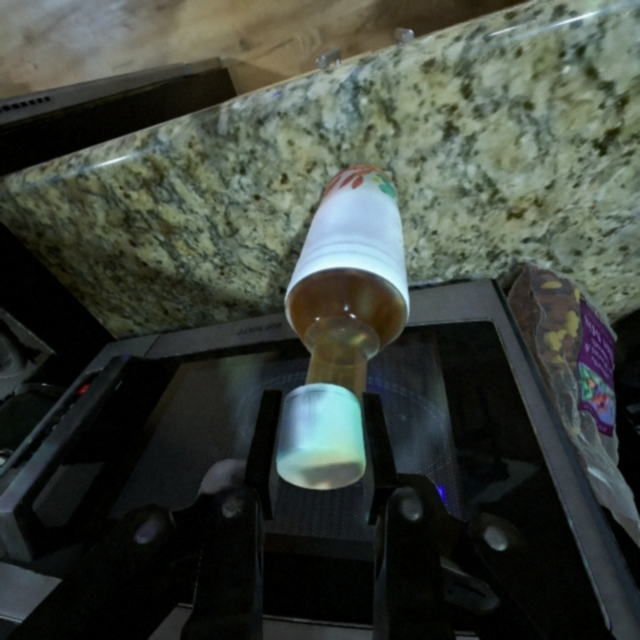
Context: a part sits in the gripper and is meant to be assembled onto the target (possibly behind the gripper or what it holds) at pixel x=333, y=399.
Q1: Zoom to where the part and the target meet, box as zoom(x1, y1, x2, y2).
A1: zoom(240, 370, 400, 530)
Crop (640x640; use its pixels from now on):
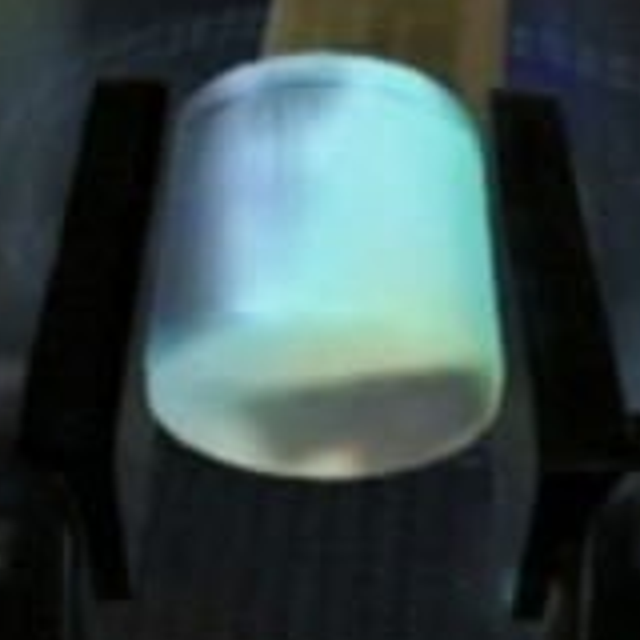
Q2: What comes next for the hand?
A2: Tilt the part's tail end 7 degrees left and 4 degrees farther from the camera, pivoting on its leading end. Shift the part 4 mm right. Then guide it straight on.
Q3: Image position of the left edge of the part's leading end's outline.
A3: (167, 143)
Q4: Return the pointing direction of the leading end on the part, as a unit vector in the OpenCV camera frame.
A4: [0.02, -0.64, 0.77]
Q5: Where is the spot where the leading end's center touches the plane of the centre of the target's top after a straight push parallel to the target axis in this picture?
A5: (332, 109)
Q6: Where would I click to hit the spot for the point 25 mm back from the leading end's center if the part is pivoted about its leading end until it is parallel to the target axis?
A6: (284, 420)
